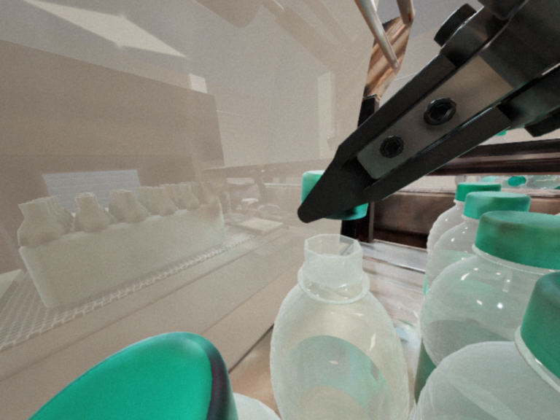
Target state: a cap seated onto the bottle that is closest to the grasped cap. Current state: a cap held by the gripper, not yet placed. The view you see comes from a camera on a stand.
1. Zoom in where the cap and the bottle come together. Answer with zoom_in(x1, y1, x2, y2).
zoom_in(260, 150, 390, 280)
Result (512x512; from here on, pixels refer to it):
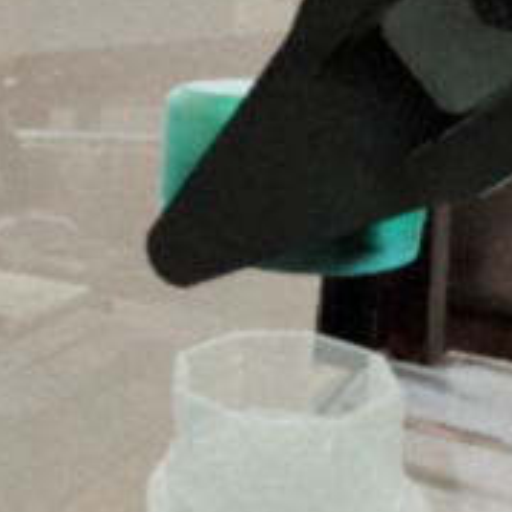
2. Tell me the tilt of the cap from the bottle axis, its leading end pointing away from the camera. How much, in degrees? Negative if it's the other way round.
2
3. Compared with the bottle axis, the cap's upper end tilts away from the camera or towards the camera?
Towards
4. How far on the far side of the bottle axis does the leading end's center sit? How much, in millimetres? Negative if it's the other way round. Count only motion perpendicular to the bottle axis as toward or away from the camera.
12.2
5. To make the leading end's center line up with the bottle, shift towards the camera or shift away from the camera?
Towards
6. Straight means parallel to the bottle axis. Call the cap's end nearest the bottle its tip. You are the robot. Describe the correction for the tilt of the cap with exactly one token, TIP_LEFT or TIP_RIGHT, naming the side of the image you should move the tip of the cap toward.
TIP_RIGHT
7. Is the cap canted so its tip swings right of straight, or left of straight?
Left
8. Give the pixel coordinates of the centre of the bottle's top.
[280, 371]
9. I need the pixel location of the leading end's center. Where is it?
[281, 233]
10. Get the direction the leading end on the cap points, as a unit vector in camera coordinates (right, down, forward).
[-0.02, 0.95, 0.30]
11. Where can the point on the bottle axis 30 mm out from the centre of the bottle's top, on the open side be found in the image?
[278, 101]
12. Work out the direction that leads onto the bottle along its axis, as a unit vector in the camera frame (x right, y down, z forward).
[0.08, 0.97, 0.24]
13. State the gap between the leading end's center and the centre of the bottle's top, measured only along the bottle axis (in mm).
12.9
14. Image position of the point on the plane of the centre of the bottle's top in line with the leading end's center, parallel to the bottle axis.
[282, 330]
